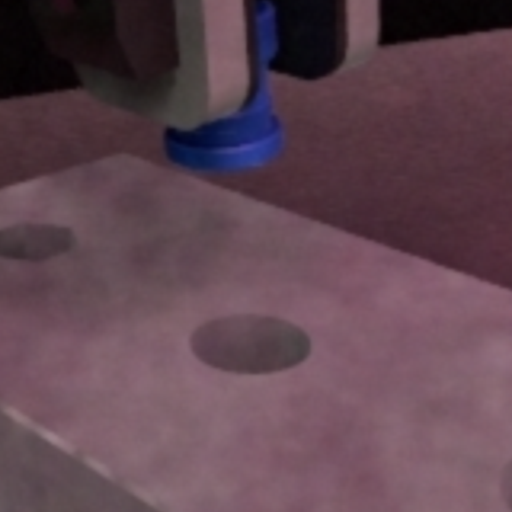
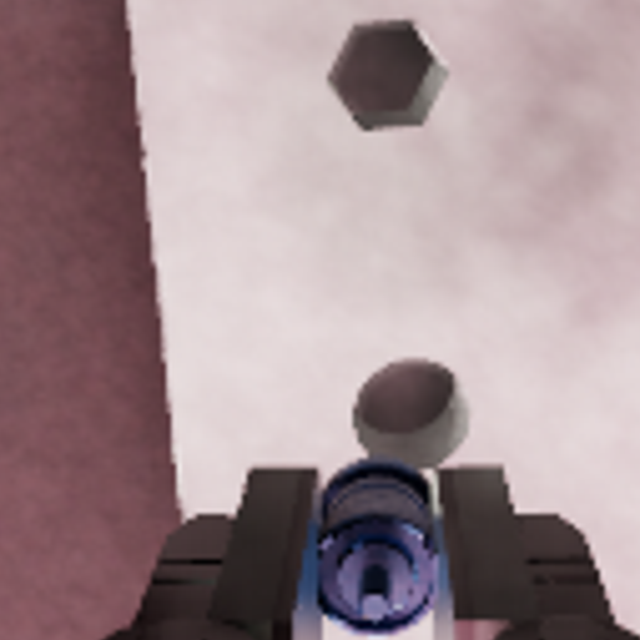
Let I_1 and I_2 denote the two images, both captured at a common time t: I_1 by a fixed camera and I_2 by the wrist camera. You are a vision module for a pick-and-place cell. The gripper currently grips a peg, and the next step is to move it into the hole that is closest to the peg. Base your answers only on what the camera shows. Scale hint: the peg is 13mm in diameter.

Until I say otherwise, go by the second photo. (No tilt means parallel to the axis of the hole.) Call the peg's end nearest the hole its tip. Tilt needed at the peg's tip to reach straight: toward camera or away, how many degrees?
Toward, 2.8°
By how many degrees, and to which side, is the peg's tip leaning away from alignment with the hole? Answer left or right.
6.0 degrees, right
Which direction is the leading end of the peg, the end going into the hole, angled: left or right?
right
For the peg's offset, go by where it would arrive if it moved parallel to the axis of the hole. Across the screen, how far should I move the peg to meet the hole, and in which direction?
6.7 mm to the right
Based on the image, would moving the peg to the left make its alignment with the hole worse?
Yes
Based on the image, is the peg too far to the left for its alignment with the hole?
Yes
